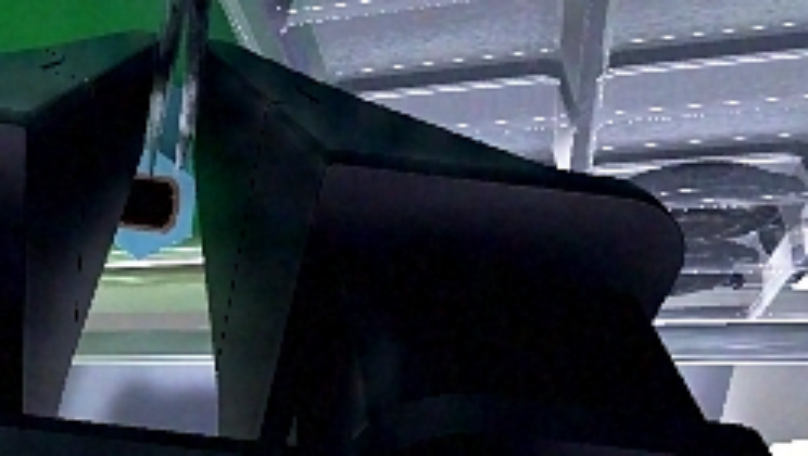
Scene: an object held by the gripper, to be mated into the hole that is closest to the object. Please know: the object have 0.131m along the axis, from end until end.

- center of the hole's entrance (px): (144, 202)
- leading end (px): (163, 174)
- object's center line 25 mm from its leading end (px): (168, 142)
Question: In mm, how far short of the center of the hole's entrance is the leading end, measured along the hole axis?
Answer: Hard to tell from nearly end-on: probably 0 to 14 mm. A side view would help.
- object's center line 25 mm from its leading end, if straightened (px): (164, 175)
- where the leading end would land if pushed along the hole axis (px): (163, 174)
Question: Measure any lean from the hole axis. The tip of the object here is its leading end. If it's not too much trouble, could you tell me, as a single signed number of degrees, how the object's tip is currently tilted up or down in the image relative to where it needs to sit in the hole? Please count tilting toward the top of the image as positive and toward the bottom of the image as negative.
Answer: -15°
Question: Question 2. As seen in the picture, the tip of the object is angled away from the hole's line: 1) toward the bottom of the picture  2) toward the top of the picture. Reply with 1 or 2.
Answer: 1
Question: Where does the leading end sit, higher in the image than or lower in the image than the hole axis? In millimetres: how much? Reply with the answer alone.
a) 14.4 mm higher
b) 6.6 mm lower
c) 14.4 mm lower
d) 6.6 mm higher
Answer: d
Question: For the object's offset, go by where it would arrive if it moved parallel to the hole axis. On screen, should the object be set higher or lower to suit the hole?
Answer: lower
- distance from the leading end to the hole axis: 8.0 mm
